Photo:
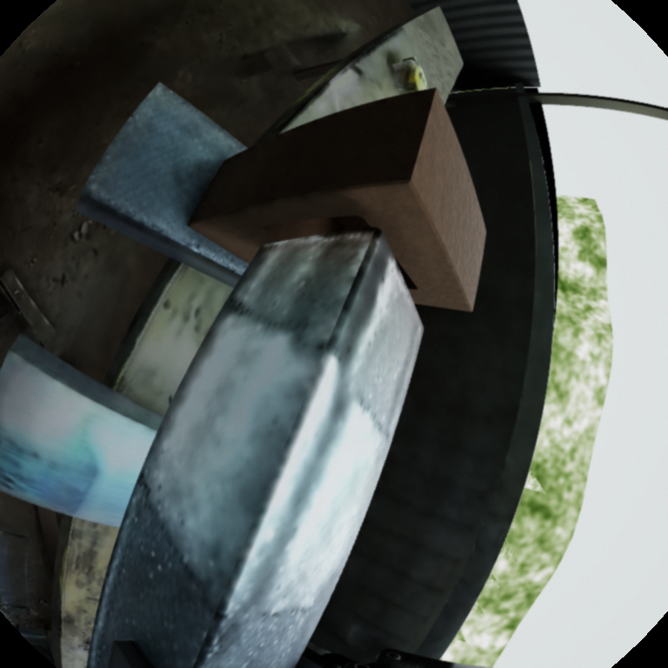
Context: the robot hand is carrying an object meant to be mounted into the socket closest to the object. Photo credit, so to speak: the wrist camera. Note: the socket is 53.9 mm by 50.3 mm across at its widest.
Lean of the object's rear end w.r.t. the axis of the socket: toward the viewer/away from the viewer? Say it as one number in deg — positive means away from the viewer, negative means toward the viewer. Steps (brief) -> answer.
If it were straight, the object would be seen about 73° from end-on
It's seen about 57° from end-on
Its rear end leans 73 - 57 = 16° toward the viewer, so its leading end points away from the viewer
Final answer: -16
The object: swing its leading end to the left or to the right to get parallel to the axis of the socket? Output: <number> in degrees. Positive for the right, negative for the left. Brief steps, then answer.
Leading end at [345, 288]
50 mm back along its center line: [291, 413]
If it were straight, that would be at [300, 416]
The difference has a component of 10.0 px to the left
At about 2.98 px/mm, that's 10.0 / 2.98 = 3.4 mm
Its rear end leans asin(3.4 / 50) = 4° that way, so its leading end points to the right
Final answer: -4
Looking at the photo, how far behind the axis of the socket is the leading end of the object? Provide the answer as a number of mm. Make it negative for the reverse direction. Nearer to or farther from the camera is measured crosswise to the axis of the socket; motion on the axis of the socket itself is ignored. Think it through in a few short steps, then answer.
Leading end at [345, 288], socket at [342, 257]
Gap along the axis ≈ 15.4 mm
Pushed straight in, it lands at [357, 253]
Its miss has a component of 8.7 px toward the viewer
Scale that way ≈ 0.98 px/mm
Offset = 8.7 / 0.98 = 8.9 mm
Final answer: -8.9
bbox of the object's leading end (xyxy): [258, 225, 425, 331]
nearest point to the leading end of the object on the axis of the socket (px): [330, 290]
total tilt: 16°
